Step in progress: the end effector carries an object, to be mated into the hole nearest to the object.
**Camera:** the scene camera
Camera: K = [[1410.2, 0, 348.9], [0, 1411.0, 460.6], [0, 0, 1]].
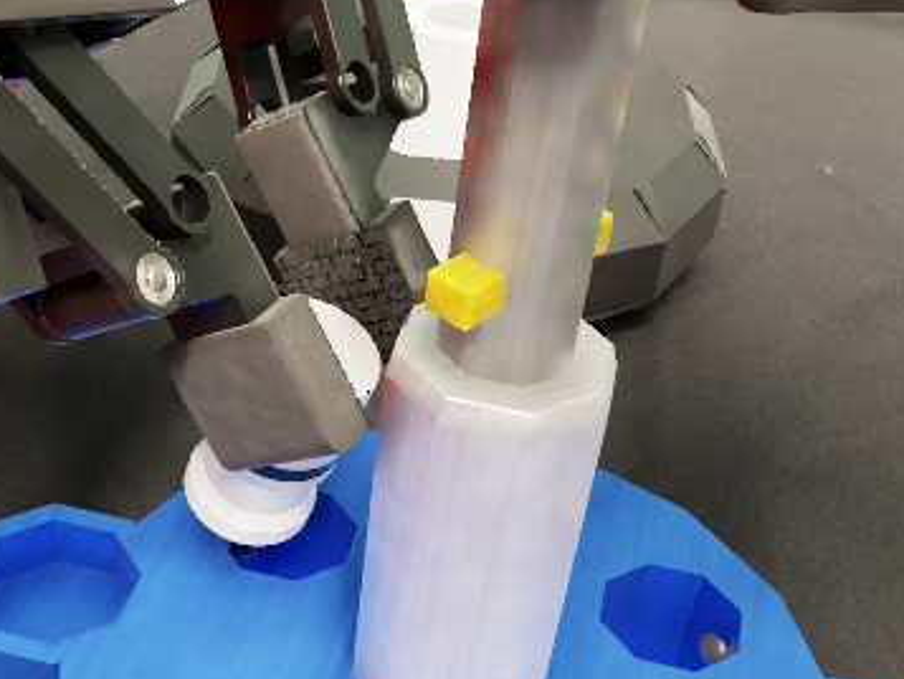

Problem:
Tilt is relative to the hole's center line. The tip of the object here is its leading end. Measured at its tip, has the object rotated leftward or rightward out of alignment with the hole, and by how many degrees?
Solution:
Leftward, 15°
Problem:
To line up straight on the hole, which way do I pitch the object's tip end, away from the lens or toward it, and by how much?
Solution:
Toward the lens, 9°
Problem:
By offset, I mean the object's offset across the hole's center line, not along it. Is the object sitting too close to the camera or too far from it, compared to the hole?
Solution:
Too far
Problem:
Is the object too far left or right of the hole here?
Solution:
left
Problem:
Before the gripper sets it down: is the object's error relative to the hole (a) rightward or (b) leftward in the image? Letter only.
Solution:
b
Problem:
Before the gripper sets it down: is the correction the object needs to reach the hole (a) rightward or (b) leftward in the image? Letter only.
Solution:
a
